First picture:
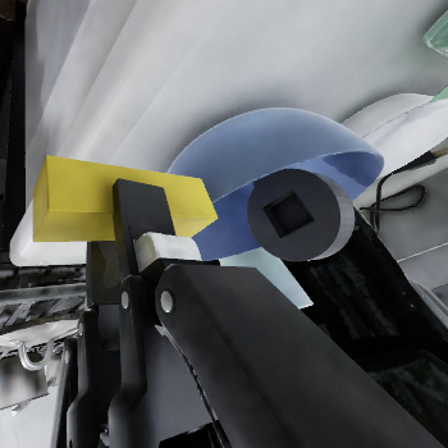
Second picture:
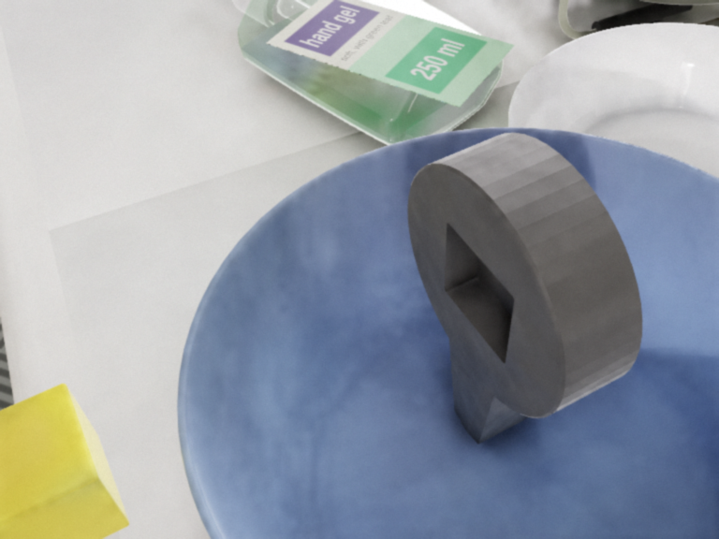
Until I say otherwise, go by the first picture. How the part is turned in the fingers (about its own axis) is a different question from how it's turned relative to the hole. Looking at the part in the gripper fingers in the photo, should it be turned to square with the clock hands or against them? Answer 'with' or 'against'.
against
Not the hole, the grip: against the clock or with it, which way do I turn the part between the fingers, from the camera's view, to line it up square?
against
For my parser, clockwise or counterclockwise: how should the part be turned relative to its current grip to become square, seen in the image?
counterclockwise
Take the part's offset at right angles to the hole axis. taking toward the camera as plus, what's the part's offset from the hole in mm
+3.7 mm
